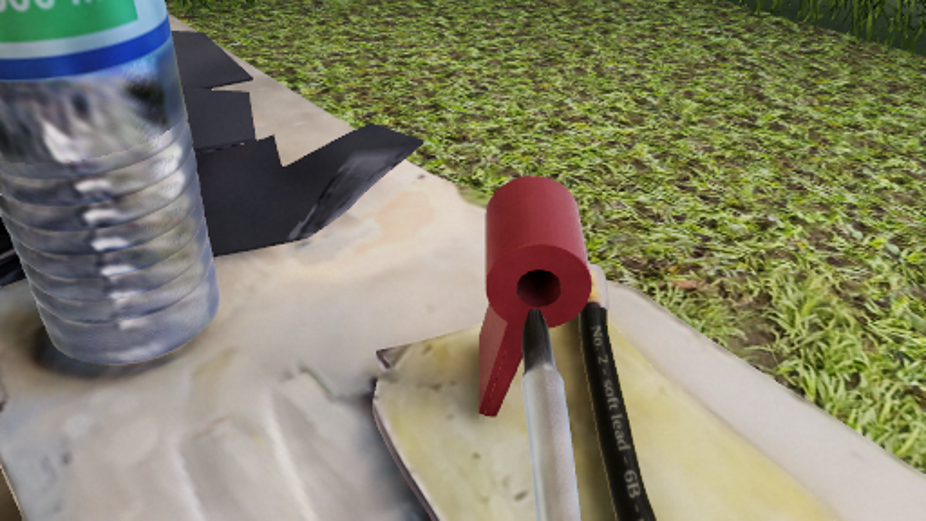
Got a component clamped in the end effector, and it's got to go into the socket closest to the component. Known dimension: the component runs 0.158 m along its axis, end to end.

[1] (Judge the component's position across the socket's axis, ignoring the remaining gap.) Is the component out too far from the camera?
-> Yes

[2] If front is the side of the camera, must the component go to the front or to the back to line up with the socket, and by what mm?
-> To the front, 2.0 mm.

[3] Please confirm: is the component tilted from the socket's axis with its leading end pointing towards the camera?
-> Yes

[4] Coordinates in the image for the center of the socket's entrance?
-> (538, 288)

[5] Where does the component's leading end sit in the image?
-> (534, 312)

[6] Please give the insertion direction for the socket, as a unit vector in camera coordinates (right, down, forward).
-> [0.02, -0.56, 0.83]

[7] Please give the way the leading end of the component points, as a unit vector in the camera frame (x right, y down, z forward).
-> [-0.01, -0.68, 0.73]

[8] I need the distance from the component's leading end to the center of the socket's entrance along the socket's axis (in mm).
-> 7.5 mm
